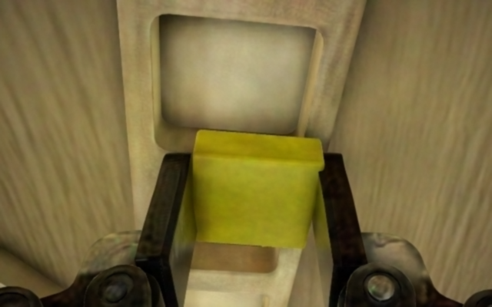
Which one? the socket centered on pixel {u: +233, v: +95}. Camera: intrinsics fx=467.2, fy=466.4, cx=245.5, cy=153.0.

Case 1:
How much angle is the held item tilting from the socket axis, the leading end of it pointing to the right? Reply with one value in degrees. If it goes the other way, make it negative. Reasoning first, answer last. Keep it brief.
Leading end at (254, 178)
10 mm back along its center line: (253, 204)
If it were straight, that would be at (254, 204)
The difference has a component of 1.2 px to the left
At about 3.9 px/mm, that's 1.2 / 3.9 = 0.3 mm
Its tail end leans asin(0.3 / 10) = 2° that way, so its leading end points to the right
Answer: +2

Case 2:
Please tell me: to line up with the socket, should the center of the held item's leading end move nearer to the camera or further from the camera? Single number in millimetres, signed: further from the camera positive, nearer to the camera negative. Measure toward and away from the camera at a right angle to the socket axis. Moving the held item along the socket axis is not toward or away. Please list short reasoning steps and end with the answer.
Leading end at (254, 178), socket at (233, 95)
Gap along the axis ≈ 3.5 mm
Pushed straight in, it lands at (254, 170)
Its miss has a component of 74.3 px further from the camera
Scale that way ≈ 3.07 px/mm
Offset = 74.3 / 3.07 = 24.2 mm
Answer: -24.2

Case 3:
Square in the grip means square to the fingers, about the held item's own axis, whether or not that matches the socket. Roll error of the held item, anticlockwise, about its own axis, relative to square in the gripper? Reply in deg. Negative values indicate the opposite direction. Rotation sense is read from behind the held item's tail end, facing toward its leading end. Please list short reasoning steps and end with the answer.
Across its leading end, its midline runs from (196, 174) to (311, 182)
Square in the fingers, that would run from (197, 179) to (312, 177)
So it's rolled about 7° clockwise
Answer: -7

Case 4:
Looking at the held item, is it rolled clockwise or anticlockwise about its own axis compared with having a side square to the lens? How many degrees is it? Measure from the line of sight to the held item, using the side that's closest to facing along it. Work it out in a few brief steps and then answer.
Across its leading end, its midline runs from (196, 174) to (311, 182)
Square to the camera, that would run from (196, 176) to (312, 179)
So it's rolled about 4° clockwise
Answer: 4° clockwise
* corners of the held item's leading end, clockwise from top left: (197, 127), (321, 137), (302, 221), (196, 214)
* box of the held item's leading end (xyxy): [196, 127, 321, 221]
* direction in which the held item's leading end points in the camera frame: [0.03, -0.63, 0.78]
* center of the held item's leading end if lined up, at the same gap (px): (232, 103)
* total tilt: 2°
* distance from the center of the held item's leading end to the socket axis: 24.9 mm
